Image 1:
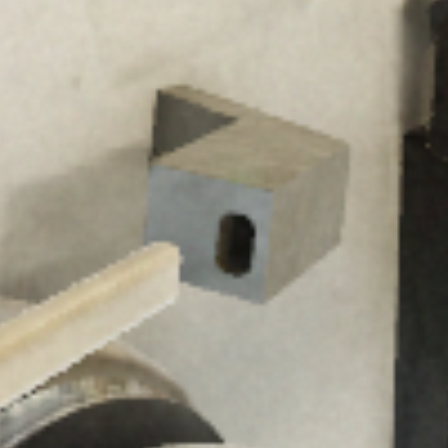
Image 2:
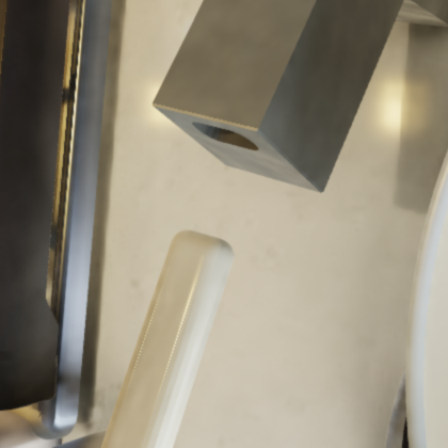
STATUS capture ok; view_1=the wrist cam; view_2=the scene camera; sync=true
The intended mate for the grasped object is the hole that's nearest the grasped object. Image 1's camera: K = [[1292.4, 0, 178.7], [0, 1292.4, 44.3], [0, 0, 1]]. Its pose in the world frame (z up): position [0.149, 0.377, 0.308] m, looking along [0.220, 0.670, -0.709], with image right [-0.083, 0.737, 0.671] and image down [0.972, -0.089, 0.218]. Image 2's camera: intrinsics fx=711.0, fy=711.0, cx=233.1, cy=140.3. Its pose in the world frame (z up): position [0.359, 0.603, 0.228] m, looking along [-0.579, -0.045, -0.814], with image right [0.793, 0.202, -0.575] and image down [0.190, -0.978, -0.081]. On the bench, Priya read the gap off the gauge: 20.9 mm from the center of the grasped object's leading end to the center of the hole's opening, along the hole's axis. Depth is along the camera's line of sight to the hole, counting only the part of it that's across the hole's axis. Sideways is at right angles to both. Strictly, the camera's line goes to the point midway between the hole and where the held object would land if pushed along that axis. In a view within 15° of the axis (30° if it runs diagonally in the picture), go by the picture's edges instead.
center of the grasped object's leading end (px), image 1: [170, 268]
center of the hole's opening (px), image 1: [235, 244]
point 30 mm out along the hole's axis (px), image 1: [180, 281]
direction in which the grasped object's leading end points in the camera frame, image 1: [0.56, -0.18, 0.81]
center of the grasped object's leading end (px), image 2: [207, 234]
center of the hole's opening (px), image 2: [225, 136]
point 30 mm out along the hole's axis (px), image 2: [167, 261]
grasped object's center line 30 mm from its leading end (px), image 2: [164, 369]
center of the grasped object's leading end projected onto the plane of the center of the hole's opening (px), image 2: [245, 150]
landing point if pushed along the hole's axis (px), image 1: [208, 243]
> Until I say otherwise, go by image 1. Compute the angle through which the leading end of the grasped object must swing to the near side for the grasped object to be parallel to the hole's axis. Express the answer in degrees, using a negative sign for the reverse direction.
-7
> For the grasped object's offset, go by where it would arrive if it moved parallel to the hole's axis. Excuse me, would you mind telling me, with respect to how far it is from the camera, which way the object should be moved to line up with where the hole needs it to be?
Nearer the camera
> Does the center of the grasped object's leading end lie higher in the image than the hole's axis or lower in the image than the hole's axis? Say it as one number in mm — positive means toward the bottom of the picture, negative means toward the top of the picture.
-3.7
